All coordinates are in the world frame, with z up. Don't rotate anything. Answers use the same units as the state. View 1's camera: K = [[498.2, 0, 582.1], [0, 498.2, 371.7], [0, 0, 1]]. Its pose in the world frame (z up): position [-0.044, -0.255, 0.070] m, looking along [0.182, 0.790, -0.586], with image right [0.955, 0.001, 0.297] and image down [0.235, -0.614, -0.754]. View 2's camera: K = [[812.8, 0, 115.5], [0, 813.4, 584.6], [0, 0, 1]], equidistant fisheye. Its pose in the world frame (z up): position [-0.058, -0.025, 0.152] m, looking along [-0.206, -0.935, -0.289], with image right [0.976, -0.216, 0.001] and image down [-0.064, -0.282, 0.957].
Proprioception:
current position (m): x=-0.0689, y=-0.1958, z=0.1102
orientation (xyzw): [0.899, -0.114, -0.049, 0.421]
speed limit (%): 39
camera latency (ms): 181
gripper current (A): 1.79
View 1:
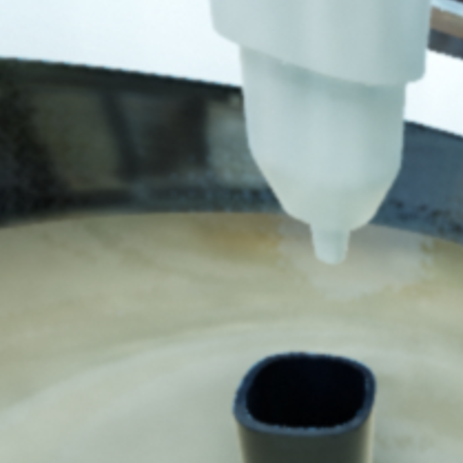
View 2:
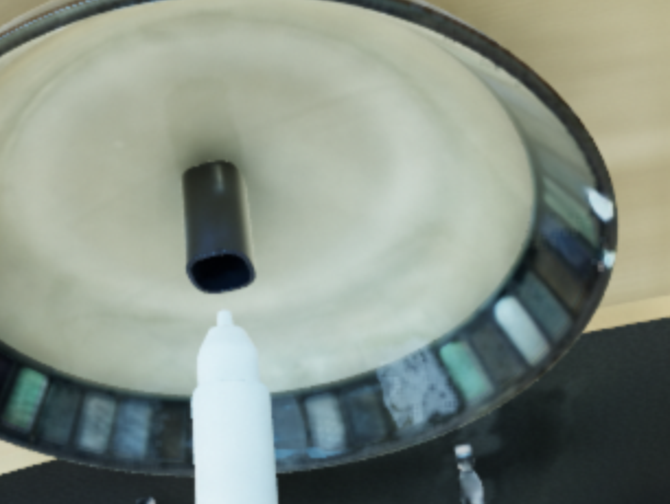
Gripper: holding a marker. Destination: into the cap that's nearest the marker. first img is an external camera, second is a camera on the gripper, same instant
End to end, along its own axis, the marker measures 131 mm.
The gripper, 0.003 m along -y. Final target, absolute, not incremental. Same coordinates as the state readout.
x=-0.0689, y=-0.1988, z=0.1102
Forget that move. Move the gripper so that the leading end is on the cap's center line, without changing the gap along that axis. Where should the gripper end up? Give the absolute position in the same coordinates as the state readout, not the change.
x=-0.0692, y=-0.2028, z=0.1102
